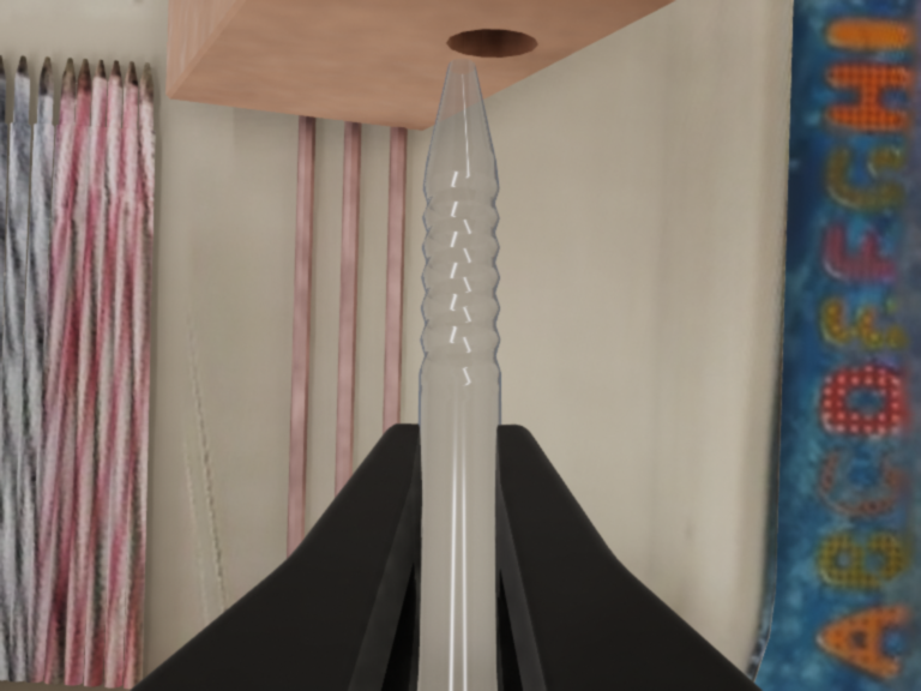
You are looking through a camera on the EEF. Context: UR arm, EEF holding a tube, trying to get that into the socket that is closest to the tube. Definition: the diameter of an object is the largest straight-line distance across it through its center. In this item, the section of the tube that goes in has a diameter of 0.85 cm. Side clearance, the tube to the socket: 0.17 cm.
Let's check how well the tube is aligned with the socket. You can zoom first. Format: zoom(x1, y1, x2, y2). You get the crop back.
zoom(360, 0, 690, 330)
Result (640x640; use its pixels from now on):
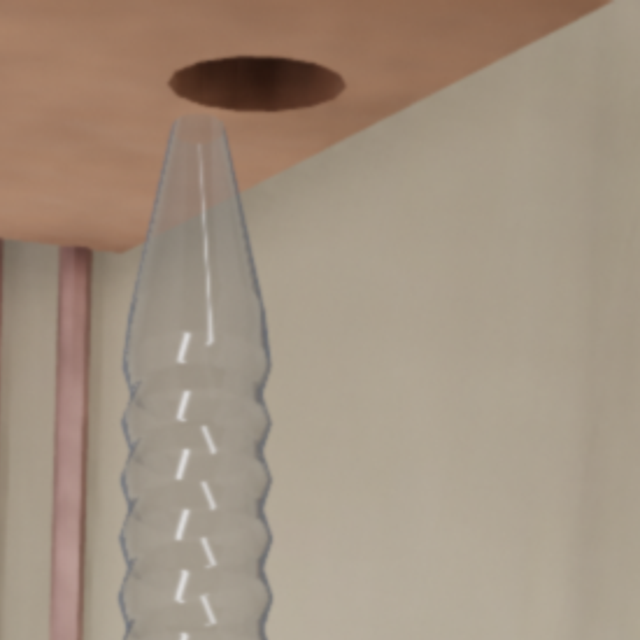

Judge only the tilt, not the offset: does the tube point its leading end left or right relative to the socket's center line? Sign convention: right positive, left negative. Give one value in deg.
-1

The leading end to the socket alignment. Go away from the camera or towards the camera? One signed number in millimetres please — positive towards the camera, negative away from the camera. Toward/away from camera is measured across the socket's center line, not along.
1.6

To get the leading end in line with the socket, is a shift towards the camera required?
Yes

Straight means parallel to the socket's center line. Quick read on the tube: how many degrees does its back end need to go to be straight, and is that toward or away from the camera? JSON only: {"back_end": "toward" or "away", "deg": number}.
{"back_end": "away", "deg": 18}

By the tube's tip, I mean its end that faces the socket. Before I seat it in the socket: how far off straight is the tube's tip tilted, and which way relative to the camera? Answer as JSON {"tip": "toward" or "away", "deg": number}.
{"tip": "away", "deg": 18}
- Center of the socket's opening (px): [257, 85]
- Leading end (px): [198, 128]
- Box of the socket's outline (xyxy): [169, 56, 345, 111]
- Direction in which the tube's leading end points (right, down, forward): [0.00, -0.94, 0.34]
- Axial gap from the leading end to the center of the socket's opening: 2.5 mm
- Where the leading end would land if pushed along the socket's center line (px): [198, 91]
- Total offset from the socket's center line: 4.2 mm
